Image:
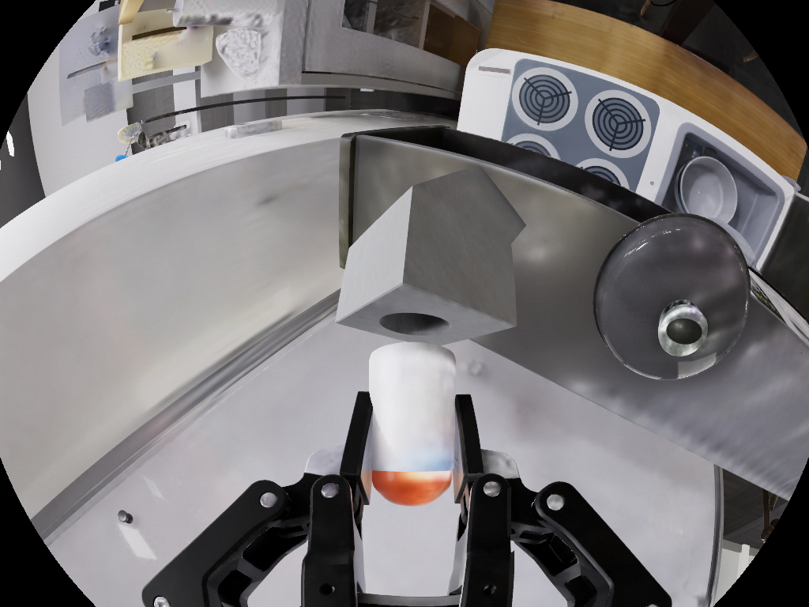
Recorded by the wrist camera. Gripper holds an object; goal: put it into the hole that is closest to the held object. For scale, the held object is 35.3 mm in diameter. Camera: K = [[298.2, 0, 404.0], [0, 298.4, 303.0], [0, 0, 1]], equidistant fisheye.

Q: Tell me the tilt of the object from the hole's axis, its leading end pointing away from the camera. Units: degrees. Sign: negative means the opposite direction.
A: 10

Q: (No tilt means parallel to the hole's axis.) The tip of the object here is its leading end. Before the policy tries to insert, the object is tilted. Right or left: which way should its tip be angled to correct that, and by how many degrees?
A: Right, 4 degrees

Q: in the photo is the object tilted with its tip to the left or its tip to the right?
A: left

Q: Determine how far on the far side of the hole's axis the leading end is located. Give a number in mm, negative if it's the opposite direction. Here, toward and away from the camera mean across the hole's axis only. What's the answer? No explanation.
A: -21.6

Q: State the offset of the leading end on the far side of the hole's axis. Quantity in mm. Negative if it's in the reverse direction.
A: -21.6
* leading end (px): (412,358)
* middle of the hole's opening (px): (415,325)
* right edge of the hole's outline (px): (450,328)
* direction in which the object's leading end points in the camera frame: [0.01, -0.85, 0.53]
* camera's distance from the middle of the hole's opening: 14.9 cm
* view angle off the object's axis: 69°
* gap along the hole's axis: 21.2 mm
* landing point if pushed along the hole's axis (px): (416,310)
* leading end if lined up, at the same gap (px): (411,367)
